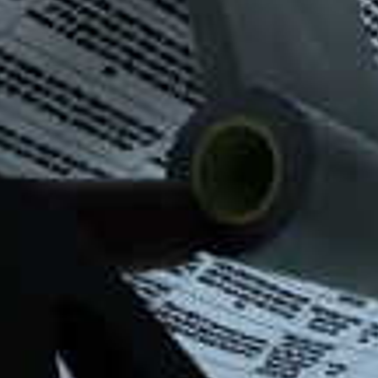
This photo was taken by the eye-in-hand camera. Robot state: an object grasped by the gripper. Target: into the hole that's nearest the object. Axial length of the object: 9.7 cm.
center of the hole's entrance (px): (235, 169)
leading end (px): (173, 222)
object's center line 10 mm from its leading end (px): (129, 225)
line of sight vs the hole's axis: 37 deg
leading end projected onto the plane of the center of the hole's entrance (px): (178, 224)
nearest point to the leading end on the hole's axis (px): (230, 167)
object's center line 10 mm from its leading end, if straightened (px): (123, 205)
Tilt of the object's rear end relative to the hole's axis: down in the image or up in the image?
down
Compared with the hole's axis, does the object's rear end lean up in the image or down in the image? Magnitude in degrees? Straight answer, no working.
11 deg down
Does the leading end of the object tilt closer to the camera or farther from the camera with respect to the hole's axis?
farther
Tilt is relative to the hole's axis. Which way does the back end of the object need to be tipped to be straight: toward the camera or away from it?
The back end needs to be tipped away from the camera.
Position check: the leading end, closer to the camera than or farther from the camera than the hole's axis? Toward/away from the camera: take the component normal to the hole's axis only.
farther
